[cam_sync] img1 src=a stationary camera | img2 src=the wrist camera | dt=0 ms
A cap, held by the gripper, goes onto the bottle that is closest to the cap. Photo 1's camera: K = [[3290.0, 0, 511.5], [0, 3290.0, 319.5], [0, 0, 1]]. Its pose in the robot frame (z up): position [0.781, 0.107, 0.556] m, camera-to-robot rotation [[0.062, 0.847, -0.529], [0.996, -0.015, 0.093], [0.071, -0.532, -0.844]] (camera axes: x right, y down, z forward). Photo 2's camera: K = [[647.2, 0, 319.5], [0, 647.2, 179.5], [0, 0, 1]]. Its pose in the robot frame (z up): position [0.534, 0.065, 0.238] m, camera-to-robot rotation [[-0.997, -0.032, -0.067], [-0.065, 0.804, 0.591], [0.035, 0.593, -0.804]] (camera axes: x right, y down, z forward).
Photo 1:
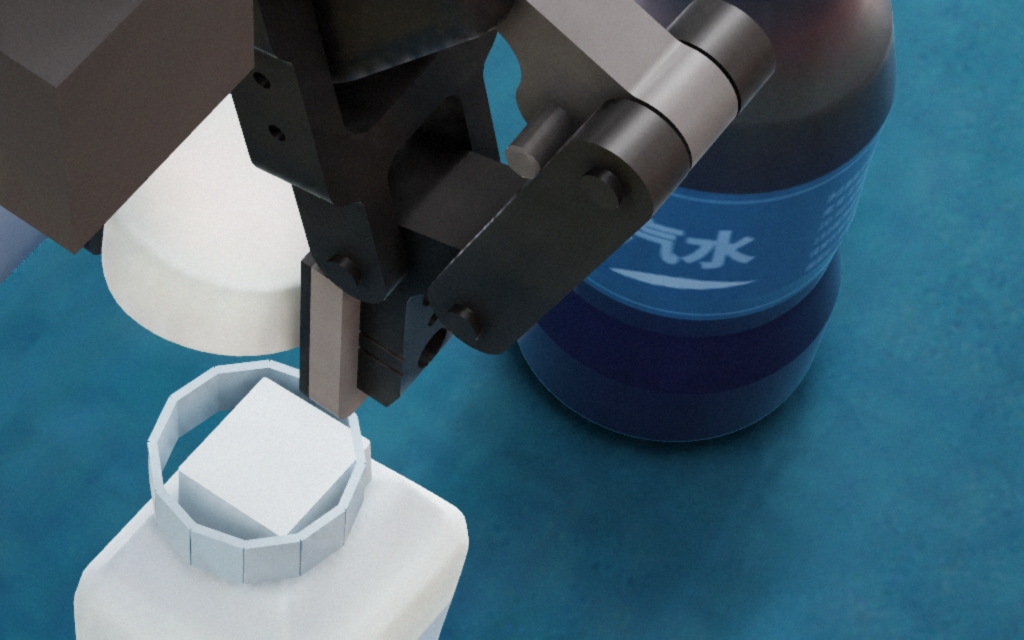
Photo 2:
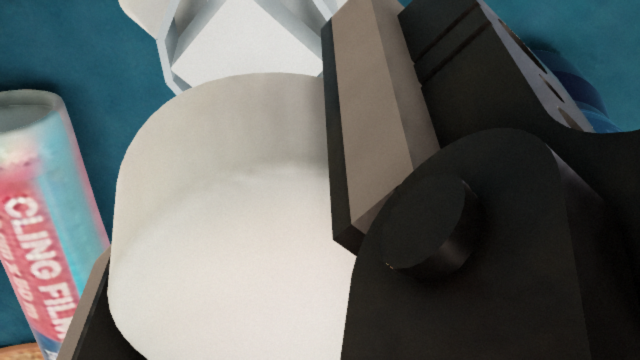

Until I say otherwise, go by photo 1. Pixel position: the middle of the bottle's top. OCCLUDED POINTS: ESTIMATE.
(258, 452)
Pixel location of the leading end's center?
(234, 258)
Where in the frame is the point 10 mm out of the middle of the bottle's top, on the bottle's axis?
(259, 418)
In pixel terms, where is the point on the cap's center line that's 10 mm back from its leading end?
(242, 210)
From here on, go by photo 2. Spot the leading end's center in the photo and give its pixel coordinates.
(275, 201)
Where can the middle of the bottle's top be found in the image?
(251, 57)
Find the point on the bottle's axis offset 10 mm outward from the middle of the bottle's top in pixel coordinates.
(247, 84)
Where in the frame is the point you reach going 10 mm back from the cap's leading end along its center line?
(284, 269)
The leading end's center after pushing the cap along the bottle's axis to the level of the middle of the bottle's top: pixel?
(280, 39)
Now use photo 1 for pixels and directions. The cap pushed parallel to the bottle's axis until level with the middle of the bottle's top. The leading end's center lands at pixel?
(234, 423)
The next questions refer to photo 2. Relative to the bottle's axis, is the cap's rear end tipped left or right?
right
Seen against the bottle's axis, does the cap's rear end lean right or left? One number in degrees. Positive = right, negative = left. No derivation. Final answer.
7
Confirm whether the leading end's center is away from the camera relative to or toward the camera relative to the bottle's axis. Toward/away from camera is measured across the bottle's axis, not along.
toward
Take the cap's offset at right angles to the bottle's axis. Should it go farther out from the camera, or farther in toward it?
Farther out from the camera, 4 mm.
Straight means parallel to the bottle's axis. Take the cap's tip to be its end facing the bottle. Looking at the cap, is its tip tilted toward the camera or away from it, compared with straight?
toward
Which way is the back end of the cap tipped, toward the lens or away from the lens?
Away from the lens
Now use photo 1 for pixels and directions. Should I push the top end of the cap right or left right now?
Left
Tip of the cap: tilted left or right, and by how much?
Left by 6°
